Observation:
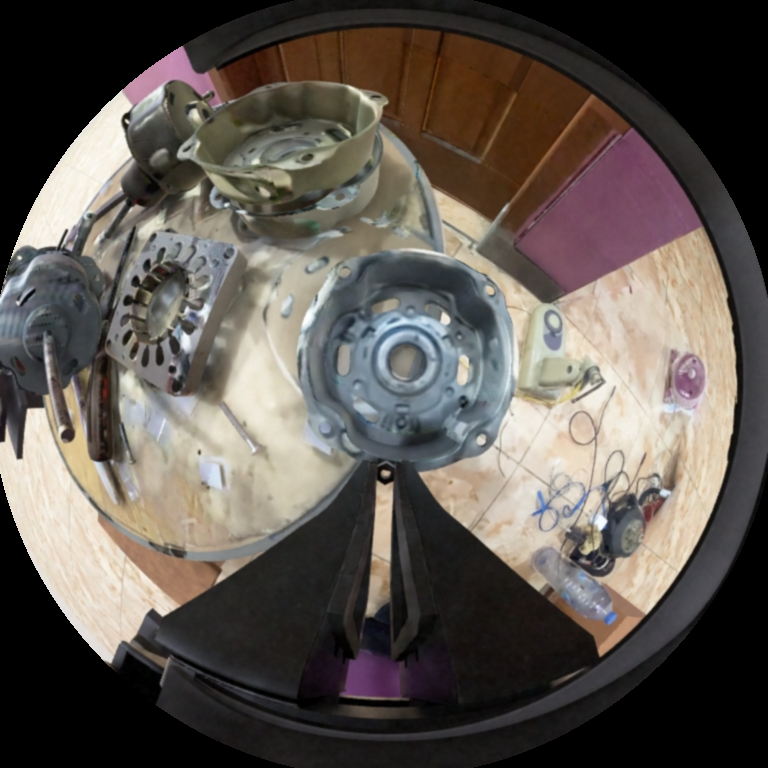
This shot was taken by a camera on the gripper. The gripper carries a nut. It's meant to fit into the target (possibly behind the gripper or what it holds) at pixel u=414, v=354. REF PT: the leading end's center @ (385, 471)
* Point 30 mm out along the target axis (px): (431, 339)
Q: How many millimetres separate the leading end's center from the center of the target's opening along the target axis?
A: Unclear when looking along the axis: about 0 to 6 mm. A look from the side would settle it.
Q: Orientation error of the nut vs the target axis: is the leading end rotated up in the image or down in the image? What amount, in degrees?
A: Can't tell exactly from this view: somewhere between 8° up and 20° down. I'd look again from closer, or from another side.
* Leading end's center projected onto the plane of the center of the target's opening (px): (385, 469)
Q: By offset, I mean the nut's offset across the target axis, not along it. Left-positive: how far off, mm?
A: 11 mm
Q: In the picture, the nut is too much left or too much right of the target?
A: Too much left
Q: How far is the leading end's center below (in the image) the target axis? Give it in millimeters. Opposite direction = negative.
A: +43
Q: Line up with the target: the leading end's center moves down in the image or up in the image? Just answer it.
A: Up
